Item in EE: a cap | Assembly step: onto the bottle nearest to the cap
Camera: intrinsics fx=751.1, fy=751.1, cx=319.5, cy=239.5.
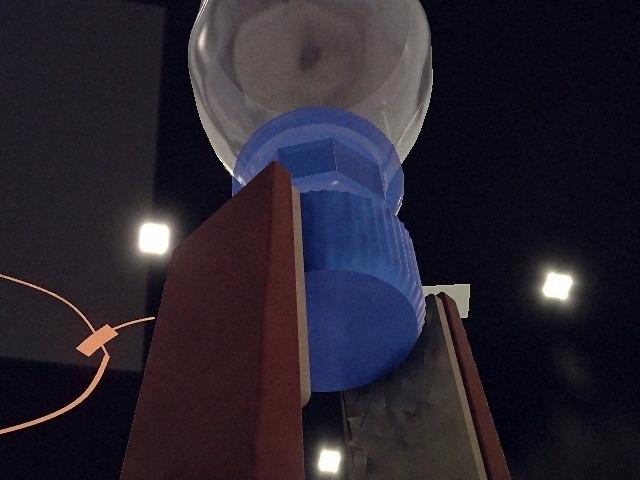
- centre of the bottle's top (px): (320, 236)
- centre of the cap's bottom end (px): (322, 263)
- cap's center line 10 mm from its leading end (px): (325, 306)
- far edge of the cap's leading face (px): (325, 325)
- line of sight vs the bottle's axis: 33°
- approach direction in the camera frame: [-0.03, -0.54, 0.84]
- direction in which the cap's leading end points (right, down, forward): [-0.05, -0.65, 0.76]
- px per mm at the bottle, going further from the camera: 5.0
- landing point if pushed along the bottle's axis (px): (321, 250)
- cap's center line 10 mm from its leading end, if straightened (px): (324, 299)

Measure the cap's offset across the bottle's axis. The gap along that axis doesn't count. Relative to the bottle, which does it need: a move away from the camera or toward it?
toward

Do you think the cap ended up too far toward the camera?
No

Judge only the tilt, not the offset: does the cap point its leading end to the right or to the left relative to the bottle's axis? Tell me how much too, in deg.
1° left

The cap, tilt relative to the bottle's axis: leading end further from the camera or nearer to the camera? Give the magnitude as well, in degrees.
8° nearer
